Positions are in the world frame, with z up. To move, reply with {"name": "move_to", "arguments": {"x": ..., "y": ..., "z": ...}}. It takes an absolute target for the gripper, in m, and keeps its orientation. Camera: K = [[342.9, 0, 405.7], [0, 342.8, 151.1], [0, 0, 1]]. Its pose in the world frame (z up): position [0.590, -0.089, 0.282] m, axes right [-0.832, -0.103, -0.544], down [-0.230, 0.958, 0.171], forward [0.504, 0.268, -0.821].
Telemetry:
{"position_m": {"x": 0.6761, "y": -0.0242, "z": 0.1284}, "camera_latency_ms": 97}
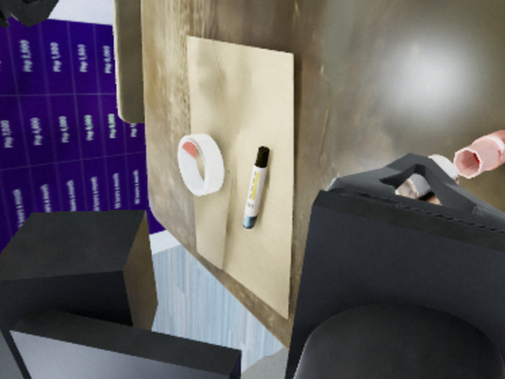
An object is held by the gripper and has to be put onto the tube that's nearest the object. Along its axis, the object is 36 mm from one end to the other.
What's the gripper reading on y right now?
-0.0242 m
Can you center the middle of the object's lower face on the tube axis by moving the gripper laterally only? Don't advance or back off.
{"name": "move_to", "arguments": {"x": 0.6746, "y": -0.0253, "z": 0.1284}}
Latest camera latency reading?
97 ms
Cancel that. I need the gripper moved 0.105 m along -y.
{"name": "move_to", "arguments": {"x": 0.6761, "y": -0.1292, "z": 0.1284}}
